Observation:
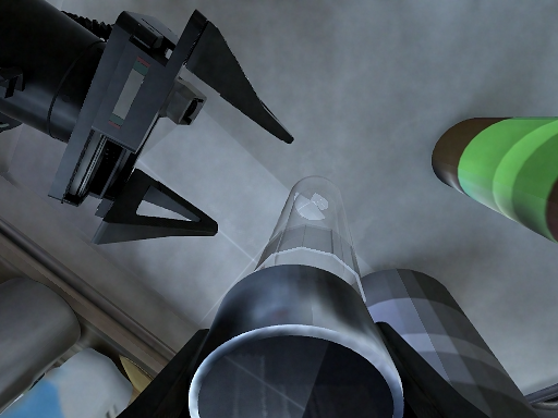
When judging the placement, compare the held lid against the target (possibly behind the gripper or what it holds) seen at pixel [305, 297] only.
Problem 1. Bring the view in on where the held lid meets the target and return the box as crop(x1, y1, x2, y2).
crop(150, 118, 450, 418)
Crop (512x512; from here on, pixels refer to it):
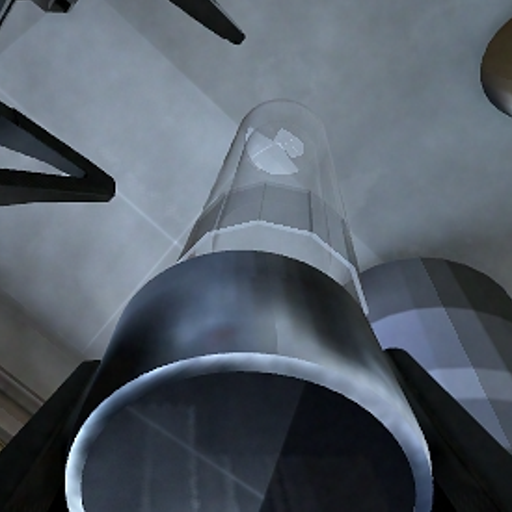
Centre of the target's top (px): (264, 306)
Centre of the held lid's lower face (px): (242, 368)
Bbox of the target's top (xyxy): [171, 222, 365, 378]
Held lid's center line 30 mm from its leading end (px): (245, 500)
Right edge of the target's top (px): (365, 325)
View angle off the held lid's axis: 44°
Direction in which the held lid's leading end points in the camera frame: [0.04, -0.27, 0.96]
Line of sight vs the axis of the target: 41°
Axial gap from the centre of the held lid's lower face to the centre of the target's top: 25 mm
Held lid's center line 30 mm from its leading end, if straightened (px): (221, 507)
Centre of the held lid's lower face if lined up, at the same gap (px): (257, 376)
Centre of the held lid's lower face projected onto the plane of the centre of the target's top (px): (252, 301)

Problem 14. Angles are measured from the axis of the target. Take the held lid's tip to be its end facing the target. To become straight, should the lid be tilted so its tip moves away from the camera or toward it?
It should be tilted so its tip moves toward the camera.

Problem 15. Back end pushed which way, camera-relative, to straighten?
Away from the camera.

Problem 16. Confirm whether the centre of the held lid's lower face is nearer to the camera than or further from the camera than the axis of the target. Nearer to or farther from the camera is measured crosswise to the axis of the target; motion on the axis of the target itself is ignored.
Nearer

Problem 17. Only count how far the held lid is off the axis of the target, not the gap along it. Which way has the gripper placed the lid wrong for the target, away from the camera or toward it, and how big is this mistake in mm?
Toward the camera, 1 mm.

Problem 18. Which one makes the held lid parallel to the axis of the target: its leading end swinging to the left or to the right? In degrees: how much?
Right, 8°
